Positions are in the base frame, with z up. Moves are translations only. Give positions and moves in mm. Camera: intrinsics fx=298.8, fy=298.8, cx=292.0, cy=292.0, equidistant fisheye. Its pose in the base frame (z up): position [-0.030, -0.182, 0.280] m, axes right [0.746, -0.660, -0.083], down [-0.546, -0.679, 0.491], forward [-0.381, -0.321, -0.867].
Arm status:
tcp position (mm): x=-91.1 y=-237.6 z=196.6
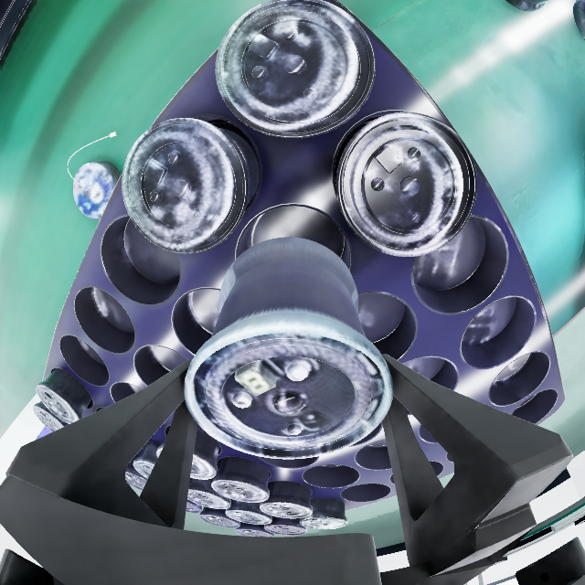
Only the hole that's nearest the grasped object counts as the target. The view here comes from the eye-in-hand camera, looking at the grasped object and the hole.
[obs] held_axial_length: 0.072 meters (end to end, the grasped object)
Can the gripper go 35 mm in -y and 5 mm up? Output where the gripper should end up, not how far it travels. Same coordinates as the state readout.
x=-91.1 y=-272.6 z=201.6
